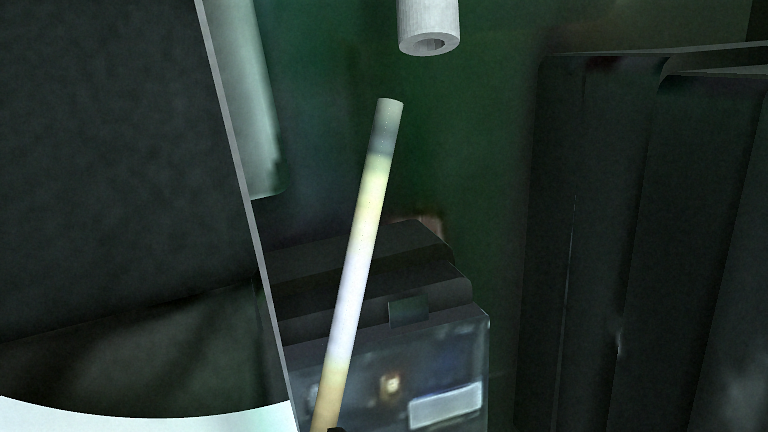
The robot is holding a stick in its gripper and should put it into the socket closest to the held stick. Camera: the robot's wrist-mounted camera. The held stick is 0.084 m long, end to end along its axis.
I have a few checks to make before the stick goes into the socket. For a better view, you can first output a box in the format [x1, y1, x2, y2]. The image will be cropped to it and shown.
[260, 20, 520, 280]
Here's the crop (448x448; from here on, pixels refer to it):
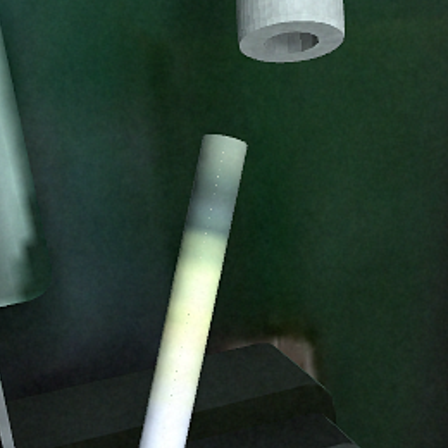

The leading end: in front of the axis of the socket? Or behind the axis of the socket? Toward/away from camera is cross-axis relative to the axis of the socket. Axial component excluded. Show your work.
Leading end at (225, 140), socket at (291, 42)
Gap along the axis ≈ 8.8 mm
Pushed straight in, it lands at (221, 58)
Its miss has a component of 10.6 px away from the viewer
Scale that way ≈ 3.64 px/mm
Offset = 10.6 / 3.64 = 2.9 mm
=> Behind

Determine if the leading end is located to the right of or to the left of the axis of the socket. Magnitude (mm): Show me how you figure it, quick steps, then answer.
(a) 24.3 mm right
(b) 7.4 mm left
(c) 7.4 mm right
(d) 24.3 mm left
Leading end at (225, 140), socket at (291, 42)
Gap along the axis ≈ 8.8 mm
Pushed straight in, it lands at (221, 58)
Its miss has a component of 70.6 px to the left
Scale that way ≈ 9.59 px/mm
Offset = 70.6 / 9.59 = 7.4 mm
=> b

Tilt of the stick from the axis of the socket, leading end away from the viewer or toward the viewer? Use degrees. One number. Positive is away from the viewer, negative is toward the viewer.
-2
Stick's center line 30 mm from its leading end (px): (168, 415)
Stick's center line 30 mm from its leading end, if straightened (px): (238, 423)
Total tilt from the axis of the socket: 15 degrees
